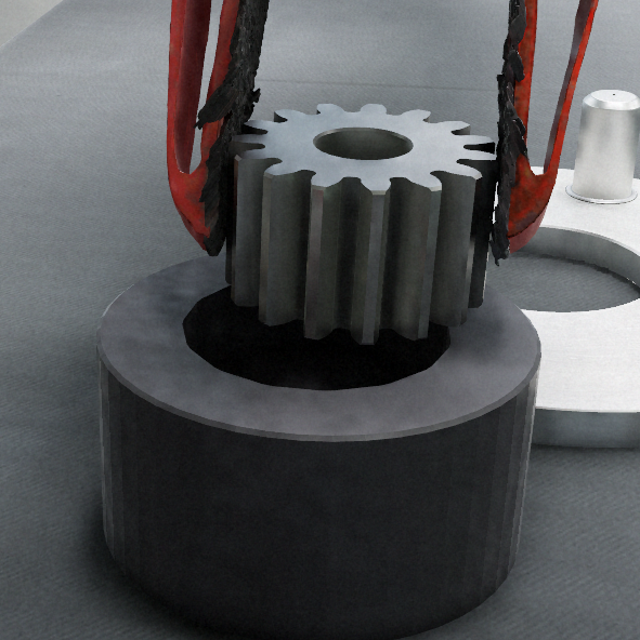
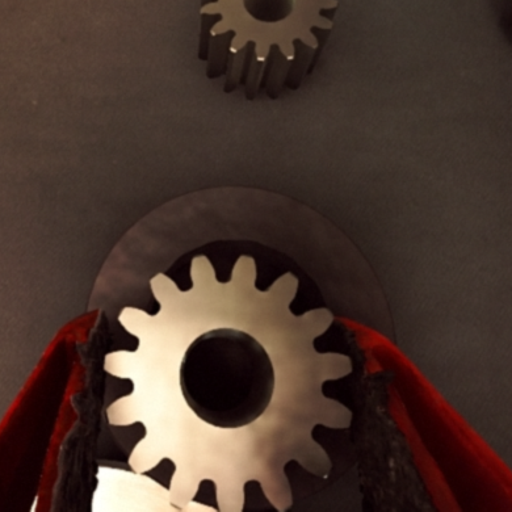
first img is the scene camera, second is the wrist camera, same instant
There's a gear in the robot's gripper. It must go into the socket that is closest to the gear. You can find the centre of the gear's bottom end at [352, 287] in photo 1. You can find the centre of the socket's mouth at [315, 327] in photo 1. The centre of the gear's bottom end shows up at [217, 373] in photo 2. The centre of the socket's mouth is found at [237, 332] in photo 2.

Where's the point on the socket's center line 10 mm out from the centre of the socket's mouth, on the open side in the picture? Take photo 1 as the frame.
[317, 271]
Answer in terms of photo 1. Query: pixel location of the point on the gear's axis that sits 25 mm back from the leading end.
[362, 144]
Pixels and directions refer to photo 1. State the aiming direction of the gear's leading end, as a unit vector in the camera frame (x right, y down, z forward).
[0.00, 0.89, 0.46]
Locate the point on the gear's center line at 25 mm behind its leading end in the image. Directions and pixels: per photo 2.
[226, 376]
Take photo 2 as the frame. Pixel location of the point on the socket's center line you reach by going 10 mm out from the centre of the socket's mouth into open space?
[243, 329]
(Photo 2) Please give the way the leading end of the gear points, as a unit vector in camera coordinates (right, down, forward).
[0.05, 0.32, 0.95]
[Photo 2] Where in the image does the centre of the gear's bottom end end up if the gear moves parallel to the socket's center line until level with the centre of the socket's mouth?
[216, 372]
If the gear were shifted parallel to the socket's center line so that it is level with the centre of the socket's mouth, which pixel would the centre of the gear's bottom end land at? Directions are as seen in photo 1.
[351, 307]
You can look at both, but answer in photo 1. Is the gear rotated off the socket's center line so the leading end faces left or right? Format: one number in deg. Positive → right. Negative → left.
-1
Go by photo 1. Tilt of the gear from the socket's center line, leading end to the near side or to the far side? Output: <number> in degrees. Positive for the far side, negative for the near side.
1
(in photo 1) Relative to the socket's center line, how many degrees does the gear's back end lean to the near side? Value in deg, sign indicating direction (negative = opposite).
1
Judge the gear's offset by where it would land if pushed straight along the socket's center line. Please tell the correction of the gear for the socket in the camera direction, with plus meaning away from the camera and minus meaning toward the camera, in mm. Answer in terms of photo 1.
-8 mm
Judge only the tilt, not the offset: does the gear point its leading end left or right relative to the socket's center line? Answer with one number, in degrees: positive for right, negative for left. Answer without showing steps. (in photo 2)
1
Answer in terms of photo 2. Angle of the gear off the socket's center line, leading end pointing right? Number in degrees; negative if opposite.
1
